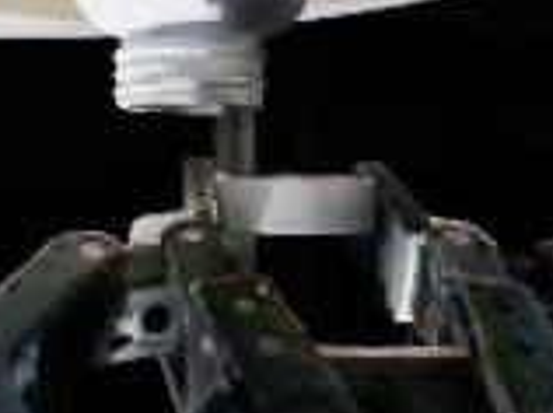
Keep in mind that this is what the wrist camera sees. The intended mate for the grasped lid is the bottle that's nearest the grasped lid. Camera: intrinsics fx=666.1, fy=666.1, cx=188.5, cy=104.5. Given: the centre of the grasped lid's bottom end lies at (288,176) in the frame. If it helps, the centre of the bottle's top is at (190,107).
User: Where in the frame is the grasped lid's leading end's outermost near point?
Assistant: (295,179)

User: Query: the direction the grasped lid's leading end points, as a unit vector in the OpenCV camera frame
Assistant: [0.02, -1.00, 0.07]

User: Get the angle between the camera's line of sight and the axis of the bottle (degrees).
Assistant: 86

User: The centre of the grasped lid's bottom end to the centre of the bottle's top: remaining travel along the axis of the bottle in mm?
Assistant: 16.1 mm

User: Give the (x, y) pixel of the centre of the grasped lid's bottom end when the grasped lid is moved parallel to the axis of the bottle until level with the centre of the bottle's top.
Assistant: (288,109)

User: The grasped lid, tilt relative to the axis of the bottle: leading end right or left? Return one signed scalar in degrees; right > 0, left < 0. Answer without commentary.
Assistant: 1
